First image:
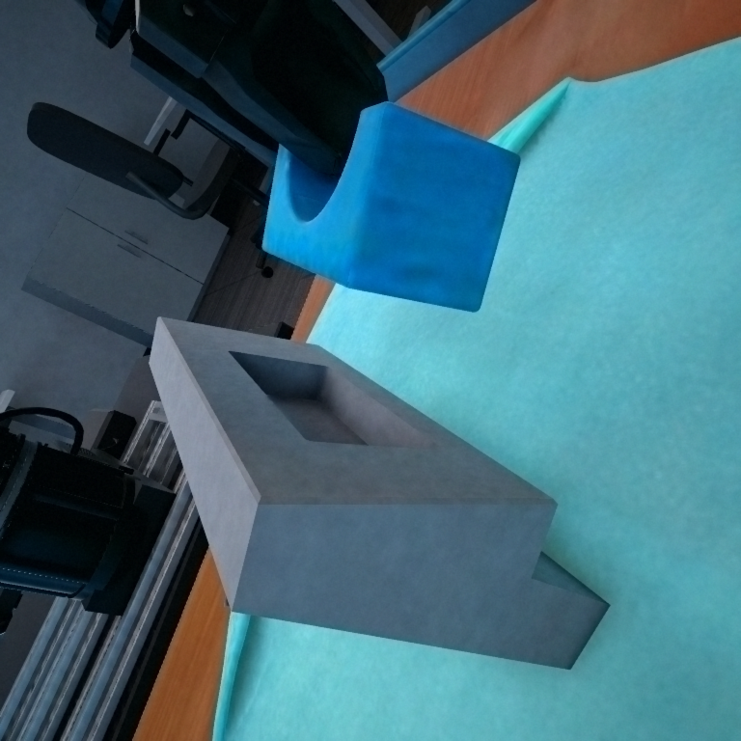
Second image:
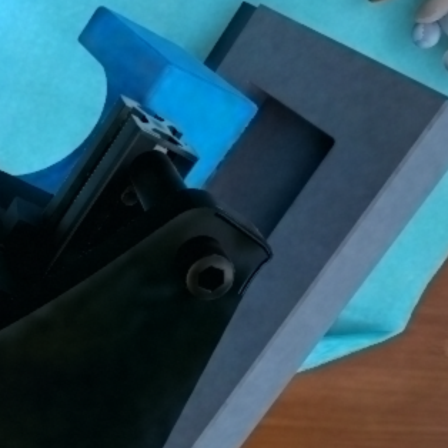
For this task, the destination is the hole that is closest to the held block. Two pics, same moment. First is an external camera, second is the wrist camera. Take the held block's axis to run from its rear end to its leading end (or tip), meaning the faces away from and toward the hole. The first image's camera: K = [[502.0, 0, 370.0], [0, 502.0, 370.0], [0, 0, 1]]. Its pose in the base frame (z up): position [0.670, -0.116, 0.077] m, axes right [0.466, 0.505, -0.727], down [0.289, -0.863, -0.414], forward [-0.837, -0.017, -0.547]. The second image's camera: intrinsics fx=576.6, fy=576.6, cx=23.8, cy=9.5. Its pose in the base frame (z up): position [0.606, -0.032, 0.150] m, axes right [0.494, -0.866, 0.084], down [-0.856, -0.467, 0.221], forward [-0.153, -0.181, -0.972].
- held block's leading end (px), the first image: (353, 277)
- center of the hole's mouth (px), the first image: (320, 393)
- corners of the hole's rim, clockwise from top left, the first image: (227, 350), (328, 366), (445, 450), (306, 441)
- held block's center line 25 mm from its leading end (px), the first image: (378, 163)
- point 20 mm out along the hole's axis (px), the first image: (341, 312)
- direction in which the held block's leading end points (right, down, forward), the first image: [-0.23, 0.95, 0.23]
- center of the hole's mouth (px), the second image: (221, 203)
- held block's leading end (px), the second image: (146, 173)
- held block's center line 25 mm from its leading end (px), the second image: (71, 146)
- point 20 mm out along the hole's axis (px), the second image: (169, 185)
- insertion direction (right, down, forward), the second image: [0.80, 0.38, 0.47]
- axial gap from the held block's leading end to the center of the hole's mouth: 28.5 mm
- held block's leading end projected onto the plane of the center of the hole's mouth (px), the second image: (222, 200)
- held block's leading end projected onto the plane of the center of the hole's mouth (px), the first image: (322, 394)
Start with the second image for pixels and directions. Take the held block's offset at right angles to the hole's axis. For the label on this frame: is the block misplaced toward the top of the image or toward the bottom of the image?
Top
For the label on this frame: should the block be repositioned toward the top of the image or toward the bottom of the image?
Bottom
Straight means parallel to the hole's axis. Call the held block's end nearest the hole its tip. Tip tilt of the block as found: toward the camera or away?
As found, the tip is tilted 3° away from the camera.
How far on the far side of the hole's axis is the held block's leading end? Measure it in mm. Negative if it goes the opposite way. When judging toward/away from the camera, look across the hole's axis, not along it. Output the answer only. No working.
0.1
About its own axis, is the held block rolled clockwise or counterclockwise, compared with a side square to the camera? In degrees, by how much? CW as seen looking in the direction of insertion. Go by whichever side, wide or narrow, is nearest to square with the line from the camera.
clockwise, 24°
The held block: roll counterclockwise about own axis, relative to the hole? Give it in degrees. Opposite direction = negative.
-2
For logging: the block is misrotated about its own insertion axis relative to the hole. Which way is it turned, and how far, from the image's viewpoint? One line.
clockwise 2 degrees
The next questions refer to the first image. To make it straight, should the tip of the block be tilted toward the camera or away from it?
The tip should be tilted 3° toward the camera.
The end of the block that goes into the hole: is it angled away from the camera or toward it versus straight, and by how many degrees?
Away from the camera, 3°
